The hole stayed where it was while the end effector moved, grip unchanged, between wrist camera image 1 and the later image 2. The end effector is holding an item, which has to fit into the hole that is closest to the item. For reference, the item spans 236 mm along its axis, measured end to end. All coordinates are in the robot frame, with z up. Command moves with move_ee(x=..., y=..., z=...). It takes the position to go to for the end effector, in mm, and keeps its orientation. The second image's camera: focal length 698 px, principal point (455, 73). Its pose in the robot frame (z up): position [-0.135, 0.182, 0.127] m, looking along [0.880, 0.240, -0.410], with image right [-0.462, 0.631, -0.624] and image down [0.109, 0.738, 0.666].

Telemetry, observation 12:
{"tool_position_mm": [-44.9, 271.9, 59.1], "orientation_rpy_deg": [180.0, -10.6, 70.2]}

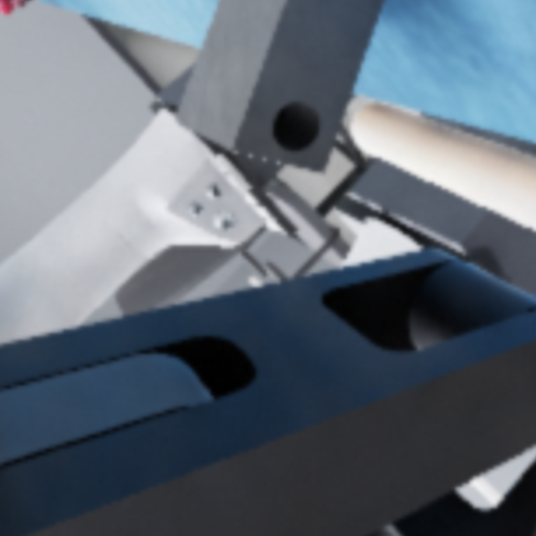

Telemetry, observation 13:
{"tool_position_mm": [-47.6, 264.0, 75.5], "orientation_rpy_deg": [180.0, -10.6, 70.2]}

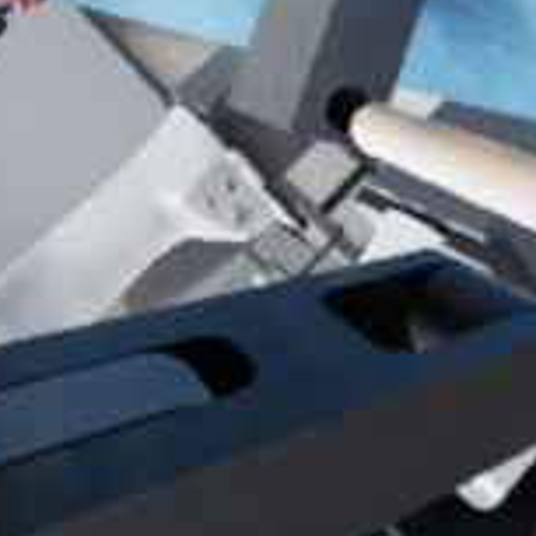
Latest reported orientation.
[180.0, -10.6, 70.2]
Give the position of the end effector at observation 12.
[-44.9, 271.9, 59.1]
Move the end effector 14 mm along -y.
move_ee(x=-47.6, y=250.0, z=75.5)
